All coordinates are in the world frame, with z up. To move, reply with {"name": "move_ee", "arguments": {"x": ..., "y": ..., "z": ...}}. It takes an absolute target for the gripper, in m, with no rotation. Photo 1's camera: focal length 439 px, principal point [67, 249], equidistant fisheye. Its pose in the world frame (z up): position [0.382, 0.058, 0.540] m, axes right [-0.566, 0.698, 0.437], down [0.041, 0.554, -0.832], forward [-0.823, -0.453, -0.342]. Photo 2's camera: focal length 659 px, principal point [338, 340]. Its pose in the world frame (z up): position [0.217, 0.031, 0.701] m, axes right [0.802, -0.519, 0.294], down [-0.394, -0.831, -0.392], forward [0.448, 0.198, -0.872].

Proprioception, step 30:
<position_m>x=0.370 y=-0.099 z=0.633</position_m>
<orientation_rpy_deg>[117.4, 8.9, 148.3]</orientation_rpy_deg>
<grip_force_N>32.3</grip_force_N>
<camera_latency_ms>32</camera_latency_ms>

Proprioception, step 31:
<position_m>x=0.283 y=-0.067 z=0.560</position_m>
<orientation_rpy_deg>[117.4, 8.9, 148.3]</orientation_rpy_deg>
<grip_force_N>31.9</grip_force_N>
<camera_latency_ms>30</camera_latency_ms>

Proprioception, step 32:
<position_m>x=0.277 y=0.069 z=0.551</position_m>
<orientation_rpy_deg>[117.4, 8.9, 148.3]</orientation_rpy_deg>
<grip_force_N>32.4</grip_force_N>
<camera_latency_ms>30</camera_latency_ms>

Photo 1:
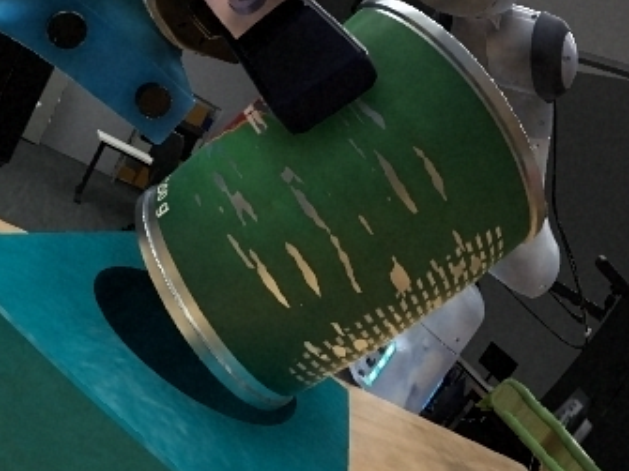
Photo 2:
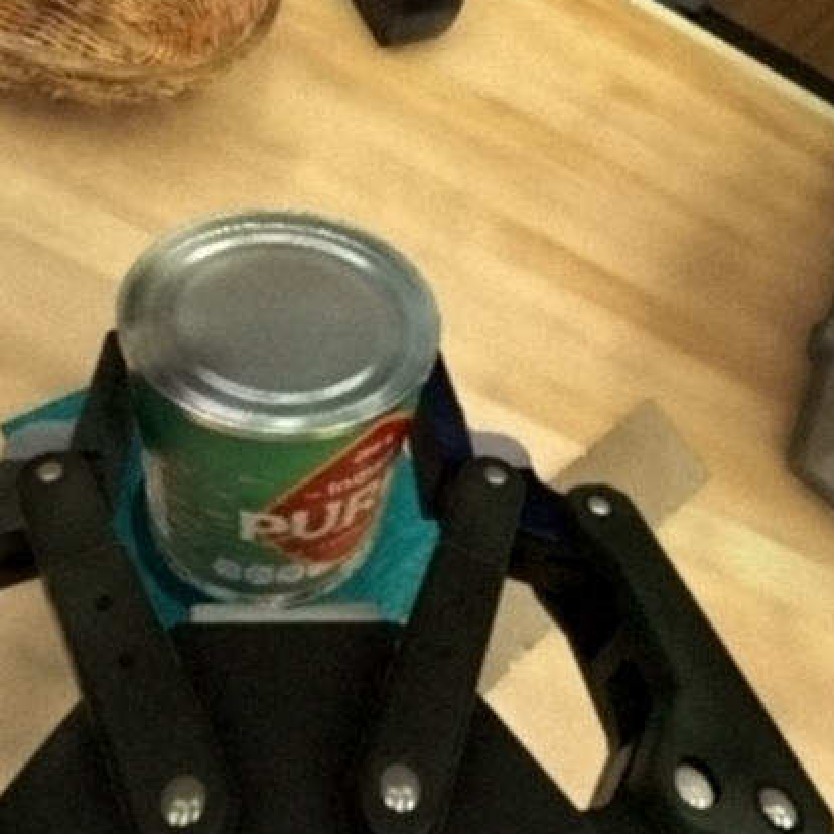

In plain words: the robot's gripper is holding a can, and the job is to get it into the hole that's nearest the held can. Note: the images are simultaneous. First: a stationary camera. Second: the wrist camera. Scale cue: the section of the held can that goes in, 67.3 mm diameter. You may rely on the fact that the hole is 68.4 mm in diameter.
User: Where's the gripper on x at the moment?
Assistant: 0.277

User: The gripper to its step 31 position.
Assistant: {"name": "move_ee", "arguments": {"x": 0.283, "y": -0.067, "z": 0.560}}

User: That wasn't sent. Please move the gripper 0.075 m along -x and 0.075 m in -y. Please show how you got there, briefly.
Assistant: Now at x=0.277 y=0.069 z=0.551
Move by x=-0.075 y=-0.075 z=0.000
x: 0.277 - 0.075 = 0.202
y: 0.069 - 0.075 = -0.006
z: 0.551 + 0.000 = 0.551
So: {"name": "move_ee", "arguments": {"x": 0.202, "y": -0.006, "z": 0.551}}

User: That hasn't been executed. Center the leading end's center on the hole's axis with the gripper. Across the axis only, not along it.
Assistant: {"name": "move_ee", "arguments": {"x": 0.274, "y": 0.071, "z": 0.551}}
